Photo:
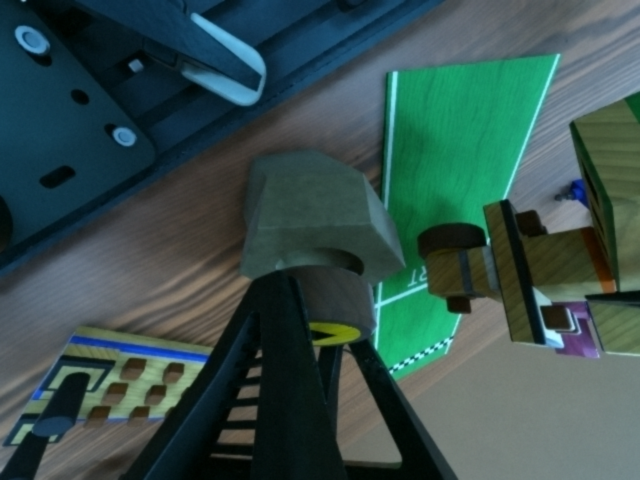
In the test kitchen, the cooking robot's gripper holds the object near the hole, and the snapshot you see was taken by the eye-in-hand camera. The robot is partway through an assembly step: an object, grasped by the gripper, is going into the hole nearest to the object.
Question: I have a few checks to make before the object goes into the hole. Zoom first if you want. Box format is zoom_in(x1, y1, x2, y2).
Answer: zoom_in(190, 80, 510, 400)
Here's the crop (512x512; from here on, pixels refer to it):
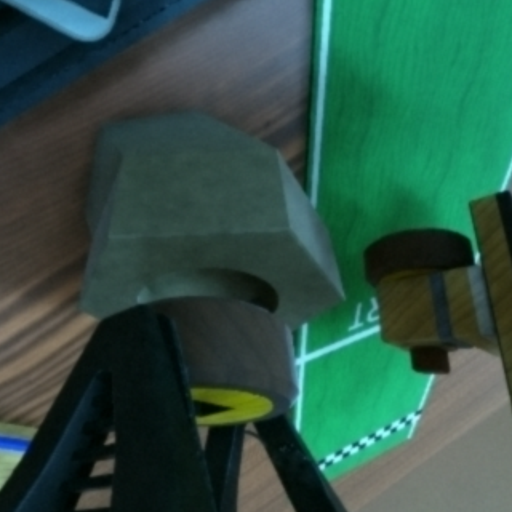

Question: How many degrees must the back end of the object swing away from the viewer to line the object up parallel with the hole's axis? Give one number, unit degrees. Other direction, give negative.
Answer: 0

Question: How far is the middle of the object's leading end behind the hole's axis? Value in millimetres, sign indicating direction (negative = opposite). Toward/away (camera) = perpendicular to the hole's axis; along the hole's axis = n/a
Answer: -24.2

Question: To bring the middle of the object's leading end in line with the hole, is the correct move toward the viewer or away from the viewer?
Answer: away
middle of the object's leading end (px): (198, 335)
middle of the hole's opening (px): (208, 305)
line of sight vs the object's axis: 67°
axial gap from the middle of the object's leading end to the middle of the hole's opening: 21.8 mm
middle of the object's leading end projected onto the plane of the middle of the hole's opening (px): (199, 271)
